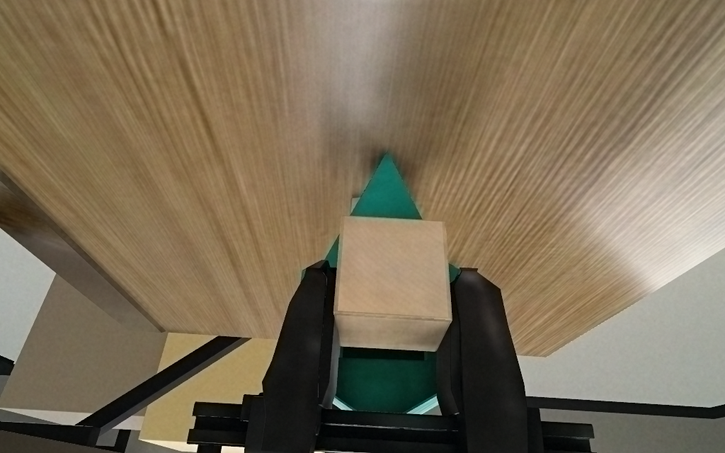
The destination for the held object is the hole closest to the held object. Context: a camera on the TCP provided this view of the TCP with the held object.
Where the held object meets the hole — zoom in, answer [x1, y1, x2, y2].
[310, 210, 510, 410]
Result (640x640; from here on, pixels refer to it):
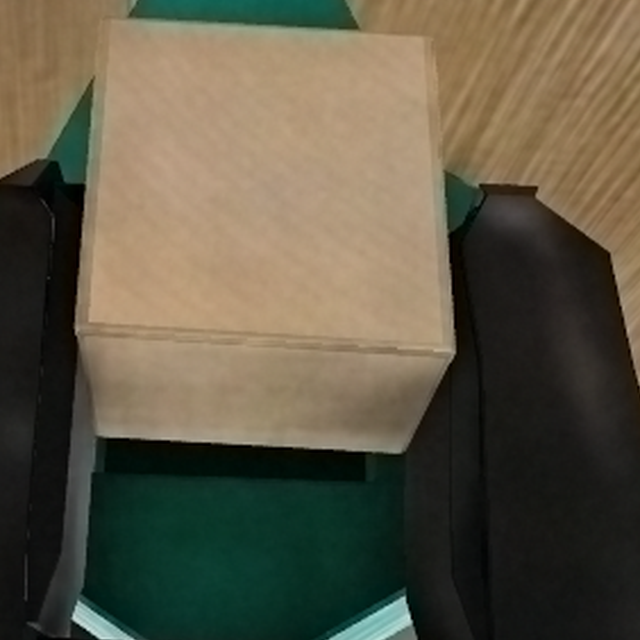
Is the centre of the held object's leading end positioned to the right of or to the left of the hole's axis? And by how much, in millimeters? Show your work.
Leading end at [251, 303], hole at [232, 343]
Gap along the axis ≈ 19.0 mm
Pushed straight in, it lands at [253, 364]
Its miss has a component of 20.5 px right
Scale that way ≈ 8.72 px/mm
Offset = 20.5 / 8.72 = 2.4 mm
Answer: Right, 2.4 mm
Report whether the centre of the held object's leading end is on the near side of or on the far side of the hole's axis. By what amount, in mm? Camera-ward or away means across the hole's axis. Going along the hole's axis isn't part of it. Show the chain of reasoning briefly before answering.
Leading end at [251, 303], hole at [232, 343]
Gap along the axis ≈ 19.0 mm
Pushed straight in, it lands at [253, 364]
Its miss has a component of 22.7 px to the near side
Scale that way ≈ 8.41 px/mm
Offset = 22.7 / 8.41 = 2.7 mm
Answer: Near side, 2.7 mm
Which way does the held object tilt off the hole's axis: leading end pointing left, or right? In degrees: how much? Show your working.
Leading end at [251, 303]
30 mm back along its center line: [273, 171]
If it were straight, that would be at [246, 171]
The difference has a component of 26.2 px right
At about 11.84 px/mm, that's 26.2 / 11.84 = 2.2 mm
Its tail end leans asin(2.2 / 30) = 4° that way, so its leading end points left
Answer: Left, 4°
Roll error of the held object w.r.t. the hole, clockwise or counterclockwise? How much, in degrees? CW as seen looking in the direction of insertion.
0°
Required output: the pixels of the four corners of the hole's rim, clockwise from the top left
[103, 218], [369, 223], [376, 482], [83, 472]
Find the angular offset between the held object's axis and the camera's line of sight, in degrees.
22°
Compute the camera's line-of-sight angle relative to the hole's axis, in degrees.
20°
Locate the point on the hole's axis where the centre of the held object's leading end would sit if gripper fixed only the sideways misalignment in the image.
[227, 279]
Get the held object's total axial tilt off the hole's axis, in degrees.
4°
